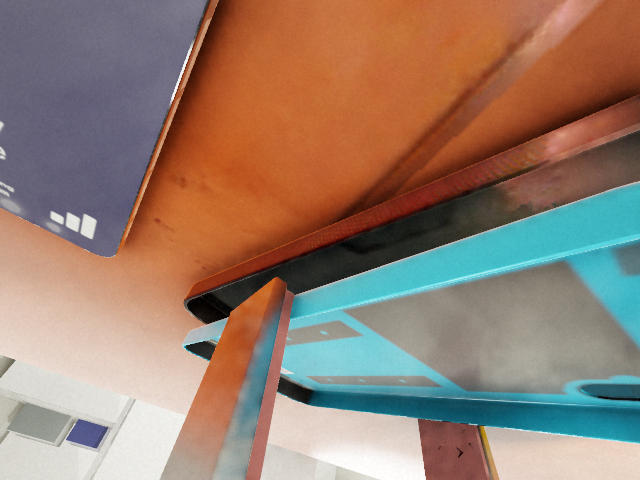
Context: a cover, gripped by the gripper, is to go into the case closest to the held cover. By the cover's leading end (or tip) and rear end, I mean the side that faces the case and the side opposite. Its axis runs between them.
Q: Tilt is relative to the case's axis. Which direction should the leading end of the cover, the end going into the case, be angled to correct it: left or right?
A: left
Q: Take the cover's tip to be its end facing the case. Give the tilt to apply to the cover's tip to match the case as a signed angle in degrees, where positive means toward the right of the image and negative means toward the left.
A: -6°
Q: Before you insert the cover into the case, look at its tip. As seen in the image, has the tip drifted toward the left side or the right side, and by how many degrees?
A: The right side, 6 degrees
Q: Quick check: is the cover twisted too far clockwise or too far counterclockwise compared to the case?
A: counterclockwise
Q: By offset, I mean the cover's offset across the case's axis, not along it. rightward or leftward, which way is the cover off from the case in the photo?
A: leftward
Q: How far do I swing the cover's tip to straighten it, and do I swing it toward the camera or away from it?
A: 6°, away from the camera
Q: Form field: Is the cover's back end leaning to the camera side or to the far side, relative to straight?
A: The back end leans 6° to the far side.
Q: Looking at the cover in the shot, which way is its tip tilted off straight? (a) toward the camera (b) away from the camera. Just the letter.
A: a
